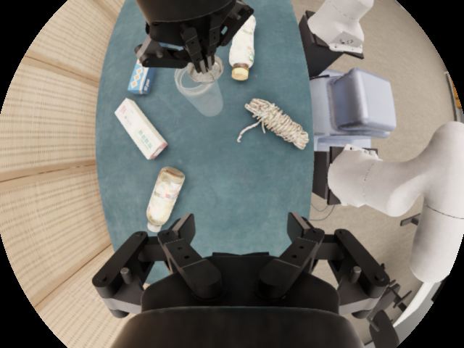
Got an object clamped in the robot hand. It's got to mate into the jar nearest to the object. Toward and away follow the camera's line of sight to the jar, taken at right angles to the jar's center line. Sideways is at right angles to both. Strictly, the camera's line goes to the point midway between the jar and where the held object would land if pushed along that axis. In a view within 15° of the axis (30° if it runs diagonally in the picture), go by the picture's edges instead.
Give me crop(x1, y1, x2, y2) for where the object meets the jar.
crop(150, 20, 280, 150)
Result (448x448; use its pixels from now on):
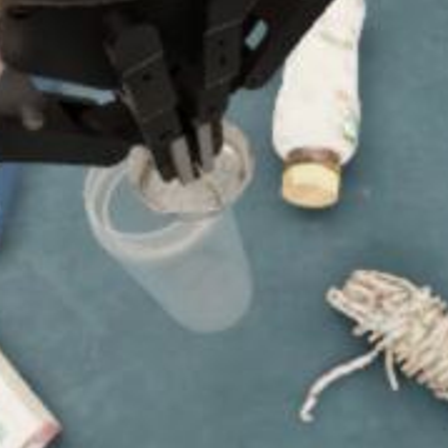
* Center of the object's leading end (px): (193, 179)

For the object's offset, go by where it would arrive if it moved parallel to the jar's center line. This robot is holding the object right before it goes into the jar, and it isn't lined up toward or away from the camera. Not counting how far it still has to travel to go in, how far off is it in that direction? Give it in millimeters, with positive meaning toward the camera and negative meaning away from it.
+12.9 mm

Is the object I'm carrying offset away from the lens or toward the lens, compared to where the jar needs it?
It's offset toward the lens.
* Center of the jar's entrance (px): (144, 181)
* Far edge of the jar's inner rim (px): (124, 139)

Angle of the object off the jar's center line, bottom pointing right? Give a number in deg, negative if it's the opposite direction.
-5
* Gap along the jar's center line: 3.9 mm
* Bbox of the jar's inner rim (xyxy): [88, 133, 202, 232]
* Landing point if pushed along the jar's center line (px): (195, 182)
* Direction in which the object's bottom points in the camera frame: [-0.06, -0.11, 0.99]
